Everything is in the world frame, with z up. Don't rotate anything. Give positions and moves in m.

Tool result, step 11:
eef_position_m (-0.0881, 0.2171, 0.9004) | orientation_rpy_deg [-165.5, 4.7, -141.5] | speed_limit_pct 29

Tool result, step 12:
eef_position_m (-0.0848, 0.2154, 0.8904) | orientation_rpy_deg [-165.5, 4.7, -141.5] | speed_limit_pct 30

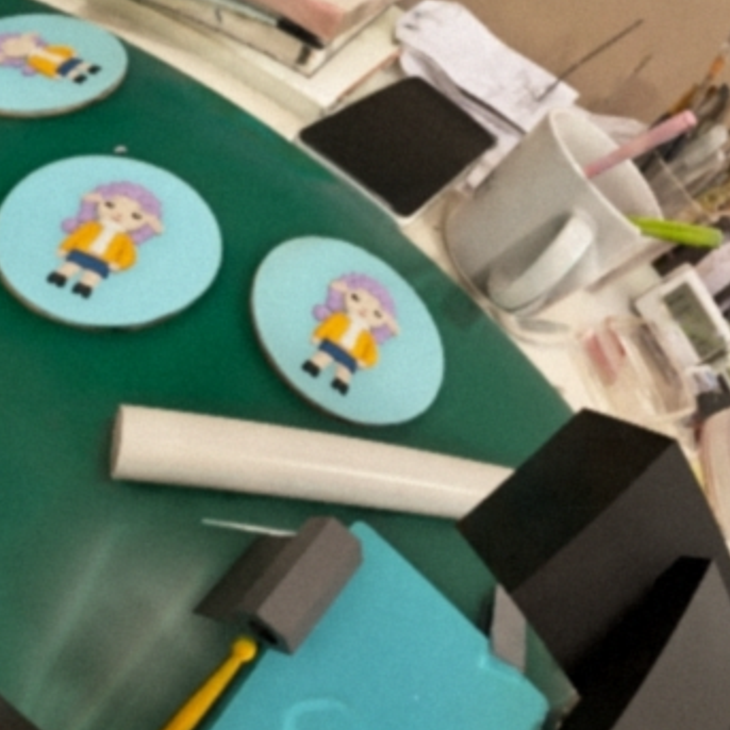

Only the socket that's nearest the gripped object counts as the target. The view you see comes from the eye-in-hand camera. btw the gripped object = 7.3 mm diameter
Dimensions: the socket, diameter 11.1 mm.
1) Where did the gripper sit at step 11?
(-0.0881, 0.2171, 0.9004)

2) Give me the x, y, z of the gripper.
(-0.0848, 0.2154, 0.8904)
